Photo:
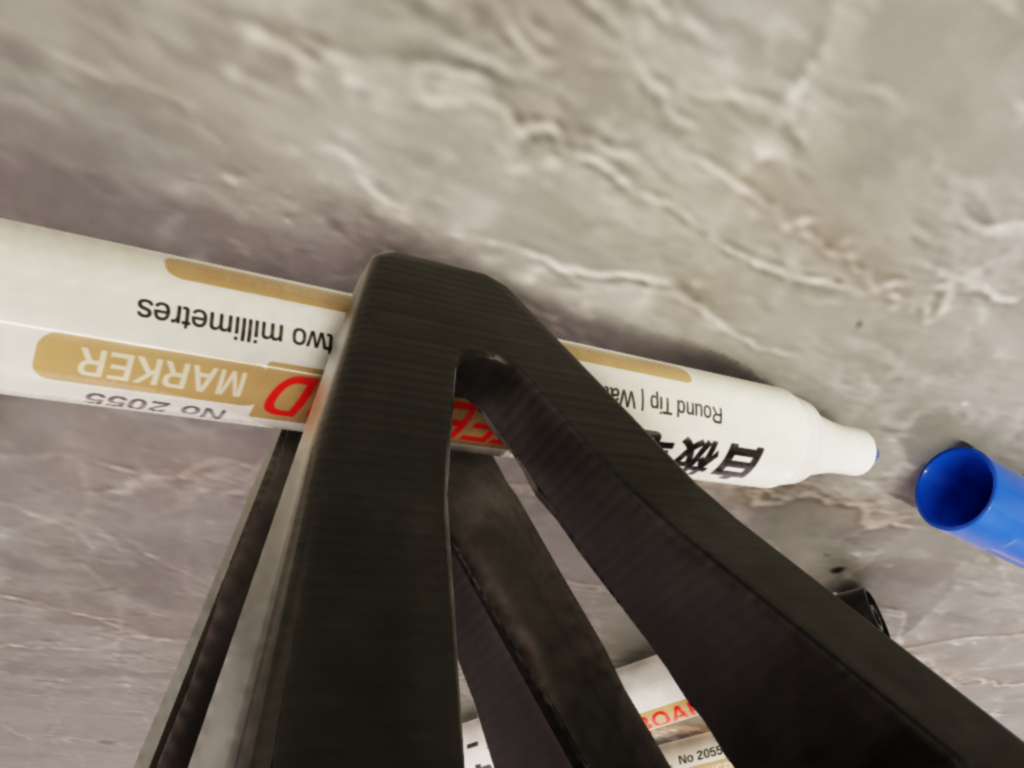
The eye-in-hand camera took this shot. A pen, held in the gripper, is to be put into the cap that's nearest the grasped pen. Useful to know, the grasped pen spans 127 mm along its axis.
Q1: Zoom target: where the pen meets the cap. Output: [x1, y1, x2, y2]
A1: [704, 300, 1024, 620]
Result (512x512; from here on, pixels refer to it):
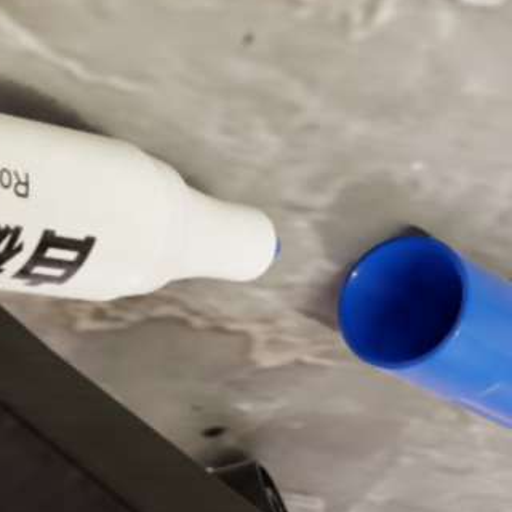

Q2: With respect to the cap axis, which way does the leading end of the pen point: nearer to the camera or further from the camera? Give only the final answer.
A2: Further

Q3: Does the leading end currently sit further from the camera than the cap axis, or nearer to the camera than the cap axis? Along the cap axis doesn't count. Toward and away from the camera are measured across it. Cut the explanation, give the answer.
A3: Nearer

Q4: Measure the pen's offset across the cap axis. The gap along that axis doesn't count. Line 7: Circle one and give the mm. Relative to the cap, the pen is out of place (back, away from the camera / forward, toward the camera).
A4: Forward, toward the camera, 2 mm

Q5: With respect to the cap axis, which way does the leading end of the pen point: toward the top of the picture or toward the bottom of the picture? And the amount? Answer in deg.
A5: Up, 10.6°

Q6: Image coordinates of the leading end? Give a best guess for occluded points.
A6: (277, 249)

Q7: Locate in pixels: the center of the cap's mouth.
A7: (399, 300)

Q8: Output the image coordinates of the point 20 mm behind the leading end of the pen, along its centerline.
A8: (132, 224)

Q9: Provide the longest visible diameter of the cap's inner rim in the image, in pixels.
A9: 125 px

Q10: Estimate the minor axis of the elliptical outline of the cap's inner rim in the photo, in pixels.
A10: 107 px

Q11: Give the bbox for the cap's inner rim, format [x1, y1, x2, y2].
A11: [344, 242, 459, 360]

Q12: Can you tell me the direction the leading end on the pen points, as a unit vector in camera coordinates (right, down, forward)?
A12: [0.83, 0.15, 0.53]

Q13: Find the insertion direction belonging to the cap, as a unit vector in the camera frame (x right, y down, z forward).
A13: [0.82, 0.36, 0.44]

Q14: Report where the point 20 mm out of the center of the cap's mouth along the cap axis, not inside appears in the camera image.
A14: (270, 234)

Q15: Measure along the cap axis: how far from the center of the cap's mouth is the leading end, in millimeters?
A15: 20 mm

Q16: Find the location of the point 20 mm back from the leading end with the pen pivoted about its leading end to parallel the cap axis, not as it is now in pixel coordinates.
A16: (128, 173)

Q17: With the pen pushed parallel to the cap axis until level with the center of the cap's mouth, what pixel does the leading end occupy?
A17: (408, 316)
